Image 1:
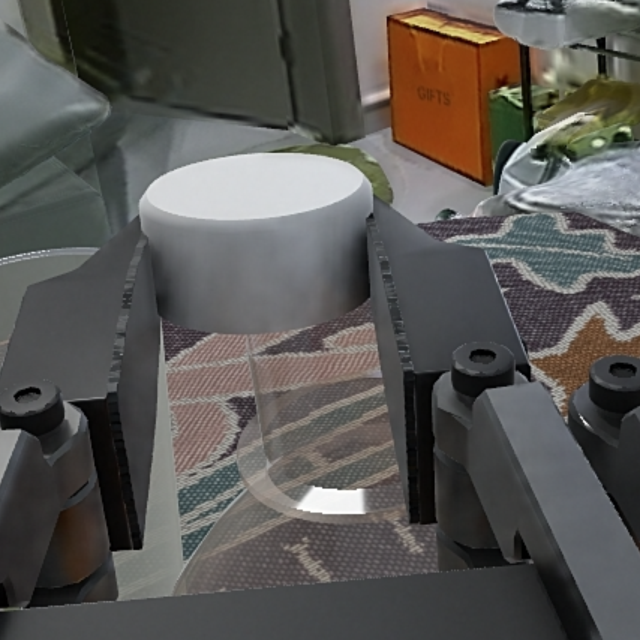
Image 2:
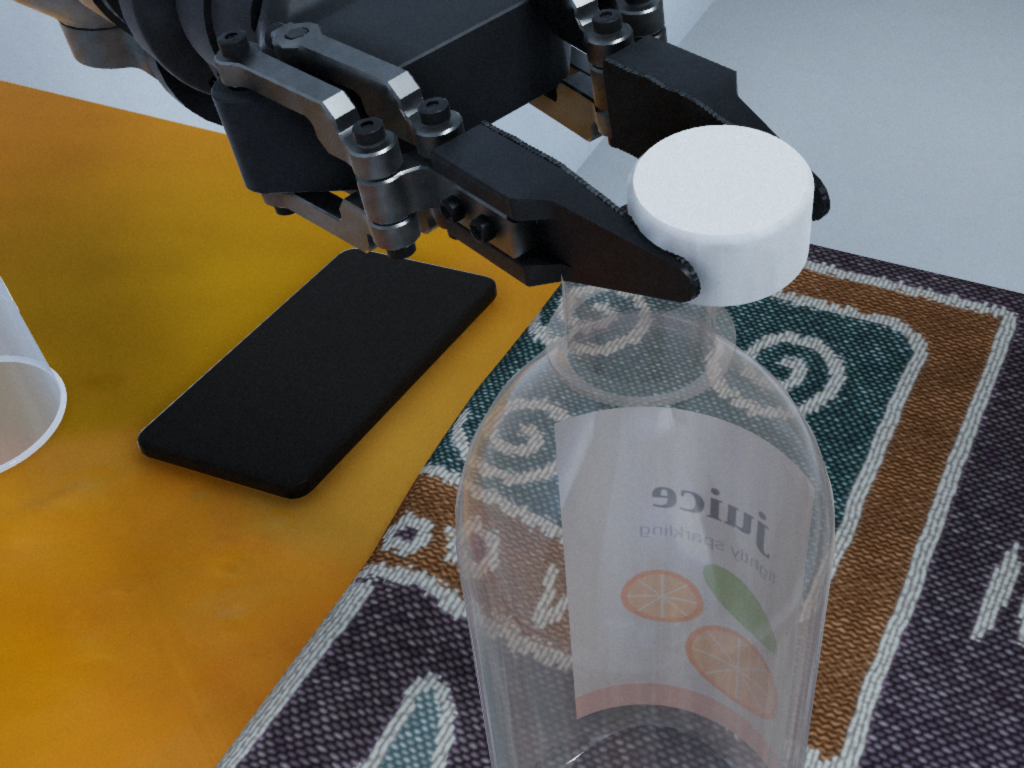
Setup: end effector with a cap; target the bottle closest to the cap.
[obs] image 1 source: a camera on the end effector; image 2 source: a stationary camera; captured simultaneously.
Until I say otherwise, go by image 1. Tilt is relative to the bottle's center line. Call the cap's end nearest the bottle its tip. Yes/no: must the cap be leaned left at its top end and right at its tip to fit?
yes
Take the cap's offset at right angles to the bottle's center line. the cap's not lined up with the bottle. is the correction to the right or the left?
to the right
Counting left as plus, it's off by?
11 mm
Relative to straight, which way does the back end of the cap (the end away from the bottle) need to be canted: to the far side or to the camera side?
Camera side
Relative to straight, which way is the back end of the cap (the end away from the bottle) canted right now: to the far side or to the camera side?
Far side
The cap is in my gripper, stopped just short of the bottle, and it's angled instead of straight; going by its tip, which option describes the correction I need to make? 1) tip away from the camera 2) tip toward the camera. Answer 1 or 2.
1
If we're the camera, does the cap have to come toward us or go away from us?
toward us
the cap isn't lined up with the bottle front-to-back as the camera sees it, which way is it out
back, away from the camera
